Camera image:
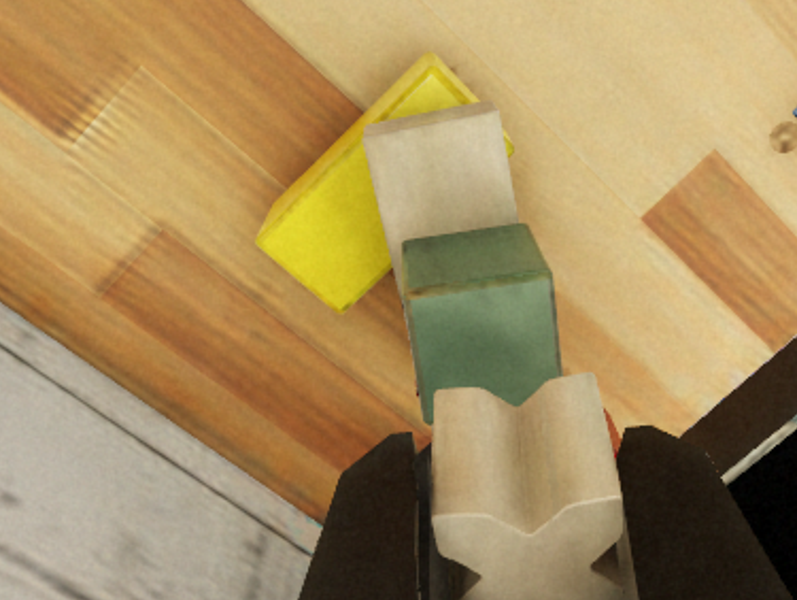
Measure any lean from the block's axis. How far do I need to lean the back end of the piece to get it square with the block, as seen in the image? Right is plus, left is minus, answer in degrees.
6°

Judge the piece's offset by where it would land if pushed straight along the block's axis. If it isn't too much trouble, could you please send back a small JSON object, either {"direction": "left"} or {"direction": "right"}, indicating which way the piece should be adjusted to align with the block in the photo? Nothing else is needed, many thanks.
{"direction": "left"}

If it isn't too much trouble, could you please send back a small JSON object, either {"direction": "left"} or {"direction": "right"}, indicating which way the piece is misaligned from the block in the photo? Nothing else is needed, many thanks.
{"direction": "right"}

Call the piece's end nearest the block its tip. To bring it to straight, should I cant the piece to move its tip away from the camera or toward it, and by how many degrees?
Tip away from the camera, 8°

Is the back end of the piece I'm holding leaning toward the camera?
No.

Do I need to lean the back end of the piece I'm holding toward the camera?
Yes.
